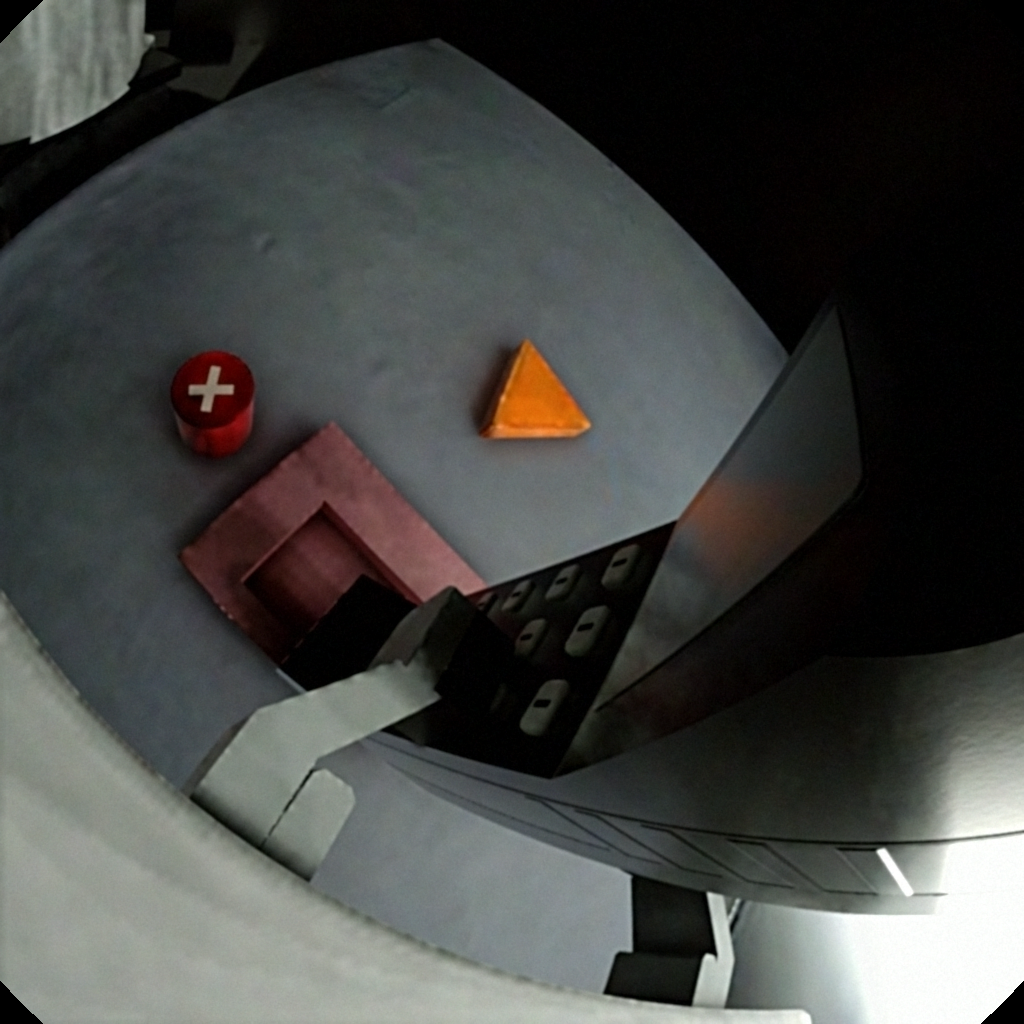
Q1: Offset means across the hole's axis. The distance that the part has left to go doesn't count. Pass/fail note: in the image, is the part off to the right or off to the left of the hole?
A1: Off to the right
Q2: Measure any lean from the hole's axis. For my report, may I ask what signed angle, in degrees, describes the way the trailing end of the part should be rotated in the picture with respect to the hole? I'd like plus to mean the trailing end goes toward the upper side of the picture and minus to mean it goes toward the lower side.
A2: -4.7°
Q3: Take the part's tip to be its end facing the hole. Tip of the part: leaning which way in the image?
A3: Left
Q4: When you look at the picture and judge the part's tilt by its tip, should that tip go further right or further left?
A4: The tip should go further right.
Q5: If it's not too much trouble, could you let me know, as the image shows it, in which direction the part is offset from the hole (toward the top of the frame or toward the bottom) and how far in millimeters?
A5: Toward the bottom of the frame, 28 mm
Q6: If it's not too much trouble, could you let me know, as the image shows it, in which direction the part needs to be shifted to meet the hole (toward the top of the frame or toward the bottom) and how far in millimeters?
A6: Toward the top of the frame, 28 mm
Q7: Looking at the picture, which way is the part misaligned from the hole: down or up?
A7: Down
